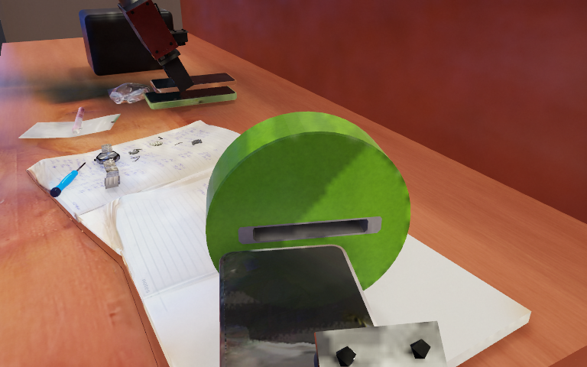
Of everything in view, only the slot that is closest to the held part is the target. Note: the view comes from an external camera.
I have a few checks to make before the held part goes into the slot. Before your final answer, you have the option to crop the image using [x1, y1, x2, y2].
[140, 77, 430, 367]
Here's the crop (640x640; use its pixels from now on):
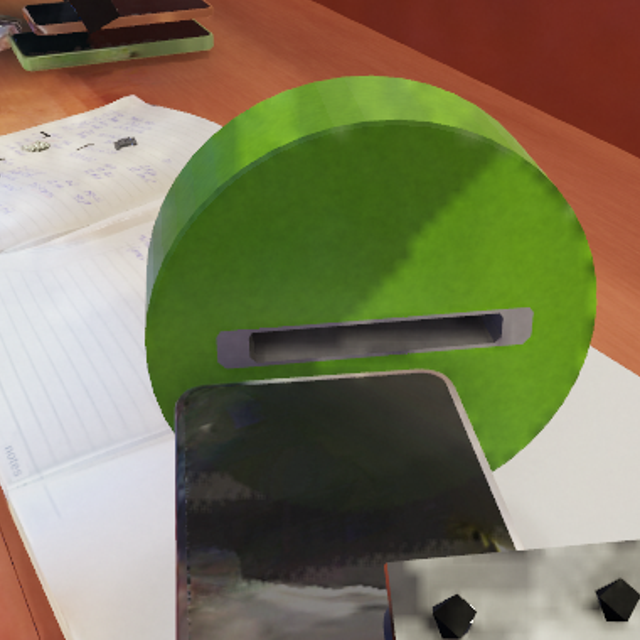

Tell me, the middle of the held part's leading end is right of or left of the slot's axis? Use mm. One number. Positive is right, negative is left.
-21.9

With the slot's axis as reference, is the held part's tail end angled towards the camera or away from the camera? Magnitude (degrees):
towards, 1 degree

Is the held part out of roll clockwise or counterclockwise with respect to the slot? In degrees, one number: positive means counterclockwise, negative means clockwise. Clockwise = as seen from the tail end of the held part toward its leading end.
-1

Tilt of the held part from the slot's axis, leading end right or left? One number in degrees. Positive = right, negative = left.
+1

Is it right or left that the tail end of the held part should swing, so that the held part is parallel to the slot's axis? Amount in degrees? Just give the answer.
right, 1 degree

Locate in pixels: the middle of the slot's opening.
[378, 337]

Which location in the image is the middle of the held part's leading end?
[313, 388]

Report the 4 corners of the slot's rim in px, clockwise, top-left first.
[248, 333], [503, 312], [501, 342], [249, 363]

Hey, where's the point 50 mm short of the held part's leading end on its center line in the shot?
[339, 507]

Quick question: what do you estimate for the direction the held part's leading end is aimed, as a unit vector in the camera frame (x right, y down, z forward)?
[-0.14, -0.43, 0.89]

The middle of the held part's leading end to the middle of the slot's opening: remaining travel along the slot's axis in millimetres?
20.2 mm

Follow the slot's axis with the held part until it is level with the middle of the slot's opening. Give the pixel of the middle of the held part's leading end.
[304, 349]

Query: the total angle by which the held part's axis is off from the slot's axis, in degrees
1 degree
